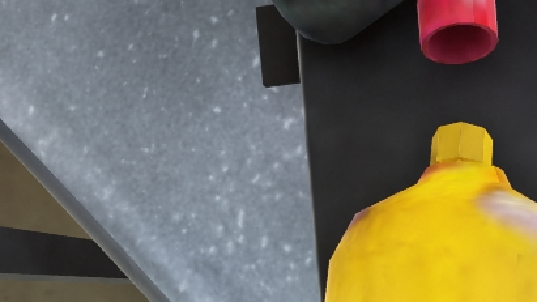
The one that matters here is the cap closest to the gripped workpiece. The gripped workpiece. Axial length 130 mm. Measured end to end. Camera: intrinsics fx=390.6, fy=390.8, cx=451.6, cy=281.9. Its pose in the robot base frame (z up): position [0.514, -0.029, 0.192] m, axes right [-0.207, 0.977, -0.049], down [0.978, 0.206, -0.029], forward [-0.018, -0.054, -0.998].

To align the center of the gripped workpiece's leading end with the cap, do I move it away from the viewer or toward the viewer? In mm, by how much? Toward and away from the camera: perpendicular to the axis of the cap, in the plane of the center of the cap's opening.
away, 2 mm
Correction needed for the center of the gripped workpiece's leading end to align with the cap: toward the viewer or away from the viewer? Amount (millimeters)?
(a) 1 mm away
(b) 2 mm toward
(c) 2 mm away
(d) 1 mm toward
c
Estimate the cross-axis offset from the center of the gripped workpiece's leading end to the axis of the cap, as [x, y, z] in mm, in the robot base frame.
[-0.3, 0.5, -1.9]
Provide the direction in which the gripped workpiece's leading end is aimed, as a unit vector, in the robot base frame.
[-0.98, -0.15, -0.17]
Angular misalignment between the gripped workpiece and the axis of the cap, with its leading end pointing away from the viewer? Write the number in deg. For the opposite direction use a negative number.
14
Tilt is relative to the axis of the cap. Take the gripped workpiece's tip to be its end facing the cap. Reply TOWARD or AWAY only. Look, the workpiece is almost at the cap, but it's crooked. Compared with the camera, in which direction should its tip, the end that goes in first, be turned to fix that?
TOWARD
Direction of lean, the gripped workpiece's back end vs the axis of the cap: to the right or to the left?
left
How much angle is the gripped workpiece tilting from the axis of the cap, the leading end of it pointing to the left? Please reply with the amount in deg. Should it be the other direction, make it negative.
-7
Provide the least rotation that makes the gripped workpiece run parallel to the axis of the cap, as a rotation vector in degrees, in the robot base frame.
[-3, 14, 7]
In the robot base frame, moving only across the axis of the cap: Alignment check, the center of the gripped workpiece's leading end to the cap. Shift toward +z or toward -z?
-z
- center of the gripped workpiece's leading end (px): (462, 139)
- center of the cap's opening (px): (459, 44)
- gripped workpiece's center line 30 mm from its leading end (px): (454, 253)
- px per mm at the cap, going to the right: 3.9
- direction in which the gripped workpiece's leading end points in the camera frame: [0.07, -0.98, 0.19]
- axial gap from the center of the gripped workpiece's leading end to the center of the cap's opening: 25 mm
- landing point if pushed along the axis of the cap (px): (456, 40)
